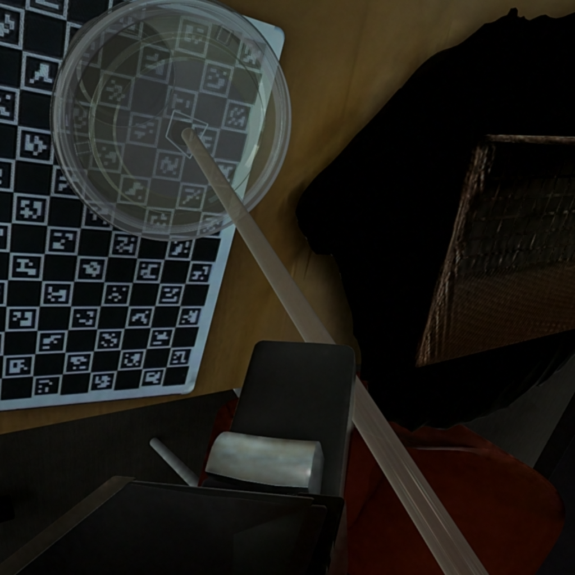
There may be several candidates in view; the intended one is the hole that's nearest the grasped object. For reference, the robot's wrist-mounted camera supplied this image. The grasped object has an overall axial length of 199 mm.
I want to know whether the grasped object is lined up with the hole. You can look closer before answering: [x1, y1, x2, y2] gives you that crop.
[140, 80, 240, 180]
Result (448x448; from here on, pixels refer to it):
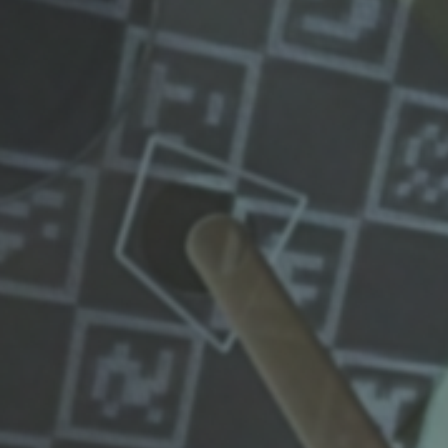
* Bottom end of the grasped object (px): (219, 245)
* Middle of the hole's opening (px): (216, 244)
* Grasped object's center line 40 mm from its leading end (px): (336, 429)
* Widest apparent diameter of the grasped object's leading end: 65 px
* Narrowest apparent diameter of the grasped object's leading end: 62 px
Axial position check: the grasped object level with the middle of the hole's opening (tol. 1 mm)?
Yes
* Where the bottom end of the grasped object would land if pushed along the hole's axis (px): (216, 242)
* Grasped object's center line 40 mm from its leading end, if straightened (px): (367, 381)
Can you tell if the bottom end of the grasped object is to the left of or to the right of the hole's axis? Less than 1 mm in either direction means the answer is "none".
none
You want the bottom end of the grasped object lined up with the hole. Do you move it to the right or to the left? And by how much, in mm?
0.0 mm
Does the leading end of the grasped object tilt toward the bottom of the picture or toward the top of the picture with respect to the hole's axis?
Up
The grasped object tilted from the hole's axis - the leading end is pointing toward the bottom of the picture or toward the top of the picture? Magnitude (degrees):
Up, 5°
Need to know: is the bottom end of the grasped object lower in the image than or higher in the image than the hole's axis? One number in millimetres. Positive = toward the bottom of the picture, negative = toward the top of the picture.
-0.1
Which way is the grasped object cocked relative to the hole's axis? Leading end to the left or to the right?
Right
